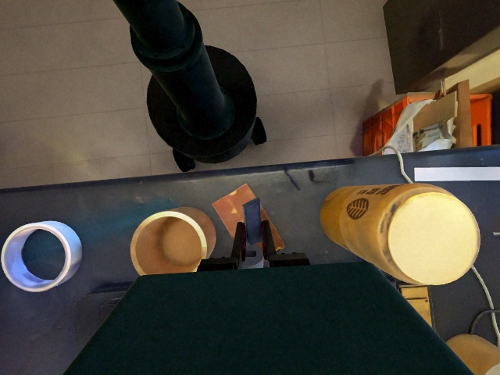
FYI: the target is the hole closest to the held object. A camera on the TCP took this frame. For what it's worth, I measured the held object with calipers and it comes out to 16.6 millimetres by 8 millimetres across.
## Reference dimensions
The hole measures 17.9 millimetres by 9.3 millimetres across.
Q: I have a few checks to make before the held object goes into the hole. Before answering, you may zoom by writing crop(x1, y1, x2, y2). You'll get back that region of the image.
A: crop(200, 160, 310, 270)
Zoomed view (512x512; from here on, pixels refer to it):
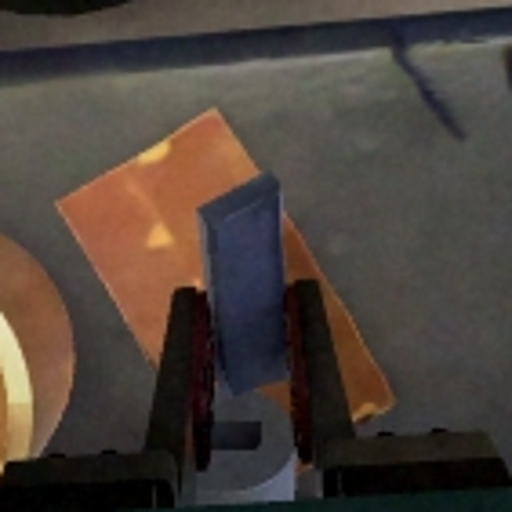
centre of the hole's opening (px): (225, 435)
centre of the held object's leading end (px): (255, 382)
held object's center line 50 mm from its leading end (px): (239, 196)
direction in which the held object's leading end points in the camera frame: [0.08, 0.89, 0.45]
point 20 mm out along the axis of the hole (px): (225, 372)
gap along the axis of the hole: 21.4 mm
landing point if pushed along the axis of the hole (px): (253, 450)
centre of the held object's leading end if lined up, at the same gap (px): (225, 367)

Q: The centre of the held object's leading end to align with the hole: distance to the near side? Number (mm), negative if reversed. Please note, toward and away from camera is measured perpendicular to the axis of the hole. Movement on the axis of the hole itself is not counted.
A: -4.7

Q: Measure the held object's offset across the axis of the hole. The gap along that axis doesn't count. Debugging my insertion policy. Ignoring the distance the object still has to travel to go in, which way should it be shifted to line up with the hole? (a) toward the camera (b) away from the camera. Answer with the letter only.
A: b

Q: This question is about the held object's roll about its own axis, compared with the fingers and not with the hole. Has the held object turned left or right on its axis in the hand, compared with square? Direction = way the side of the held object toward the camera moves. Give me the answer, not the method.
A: right

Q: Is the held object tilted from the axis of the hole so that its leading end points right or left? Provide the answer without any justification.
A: right

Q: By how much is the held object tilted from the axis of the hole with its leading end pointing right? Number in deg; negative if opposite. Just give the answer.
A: 5

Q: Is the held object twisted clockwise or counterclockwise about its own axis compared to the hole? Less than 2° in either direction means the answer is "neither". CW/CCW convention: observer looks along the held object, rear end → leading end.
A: counterclockwise

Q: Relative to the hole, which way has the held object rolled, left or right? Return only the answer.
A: right

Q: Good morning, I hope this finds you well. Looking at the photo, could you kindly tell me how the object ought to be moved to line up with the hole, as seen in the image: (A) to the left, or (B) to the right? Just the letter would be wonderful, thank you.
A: A

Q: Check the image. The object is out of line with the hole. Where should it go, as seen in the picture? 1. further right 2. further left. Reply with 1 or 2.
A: 2

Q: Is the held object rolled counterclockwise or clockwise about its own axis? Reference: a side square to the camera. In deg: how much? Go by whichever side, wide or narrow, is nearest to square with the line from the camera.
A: counterclockwise, 17°
